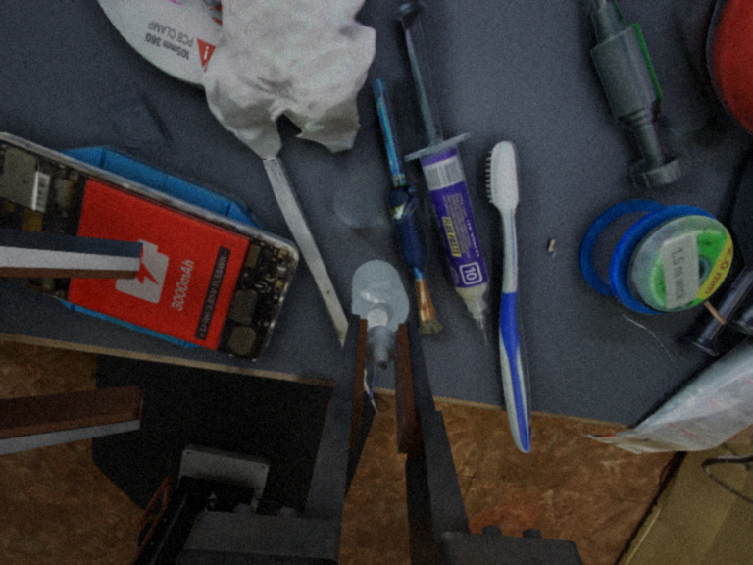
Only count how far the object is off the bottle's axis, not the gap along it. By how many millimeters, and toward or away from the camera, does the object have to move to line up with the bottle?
3.3 mm toward the camera.
